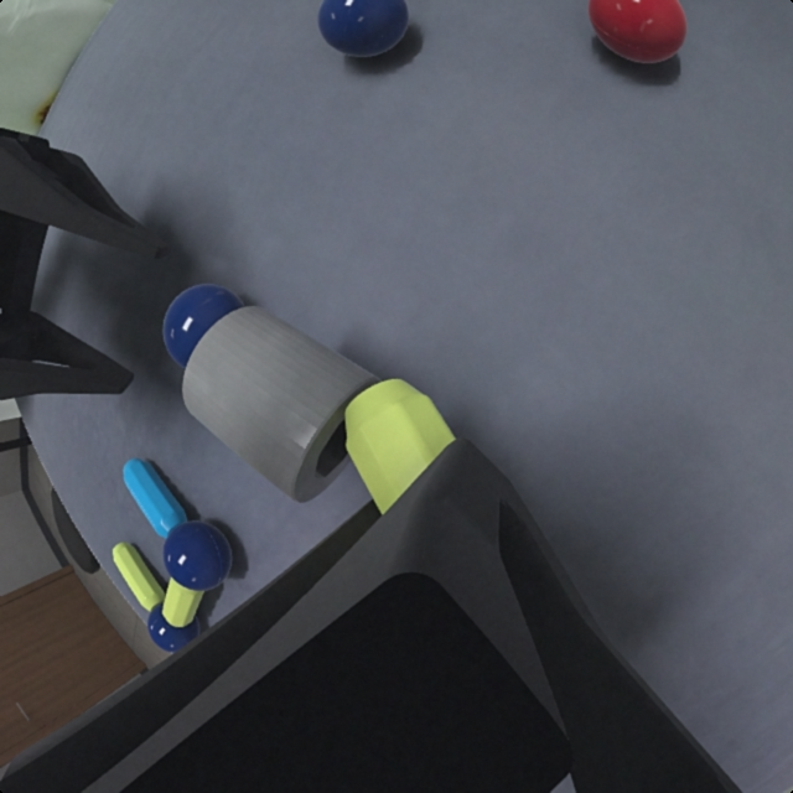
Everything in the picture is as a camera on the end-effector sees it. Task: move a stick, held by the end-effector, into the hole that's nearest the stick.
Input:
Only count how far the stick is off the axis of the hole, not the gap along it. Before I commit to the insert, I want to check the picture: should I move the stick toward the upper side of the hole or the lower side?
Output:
Move it toward the lower side in the picture.
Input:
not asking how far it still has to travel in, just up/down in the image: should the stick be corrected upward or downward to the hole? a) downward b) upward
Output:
a
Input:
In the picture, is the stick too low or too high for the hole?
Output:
It's too high in the picture.
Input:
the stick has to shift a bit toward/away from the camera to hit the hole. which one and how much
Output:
away, 10.9 mm
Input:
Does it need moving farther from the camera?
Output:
Yes.
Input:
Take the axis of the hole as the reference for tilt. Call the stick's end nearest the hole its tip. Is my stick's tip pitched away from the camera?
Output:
Yes.
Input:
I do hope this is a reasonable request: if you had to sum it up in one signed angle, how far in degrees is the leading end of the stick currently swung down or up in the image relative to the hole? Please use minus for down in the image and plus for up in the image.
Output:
+26°
